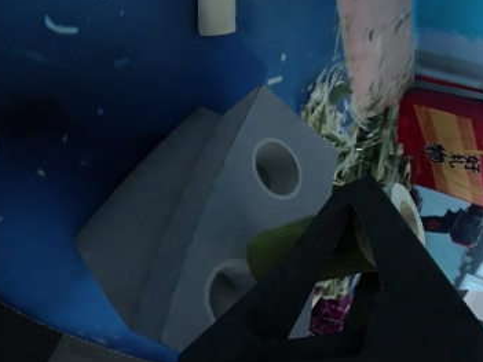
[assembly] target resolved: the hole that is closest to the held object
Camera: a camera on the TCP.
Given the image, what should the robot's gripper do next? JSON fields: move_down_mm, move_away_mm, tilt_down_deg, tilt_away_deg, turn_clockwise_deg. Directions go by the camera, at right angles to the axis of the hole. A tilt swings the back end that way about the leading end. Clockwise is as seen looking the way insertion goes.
{"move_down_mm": 15.2, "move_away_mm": -8.3, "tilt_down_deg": 2, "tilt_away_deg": -8, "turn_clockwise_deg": 0}
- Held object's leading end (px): [269, 260]
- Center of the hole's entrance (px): [240, 299]
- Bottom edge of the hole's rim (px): [248, 334]
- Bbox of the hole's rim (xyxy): [209, 264, 269, 335]
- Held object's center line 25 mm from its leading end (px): [315, 248]
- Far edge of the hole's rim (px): [269, 294]
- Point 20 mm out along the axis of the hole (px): [267, 298]
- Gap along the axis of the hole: 15 mm
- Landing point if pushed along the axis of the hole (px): [250, 264]
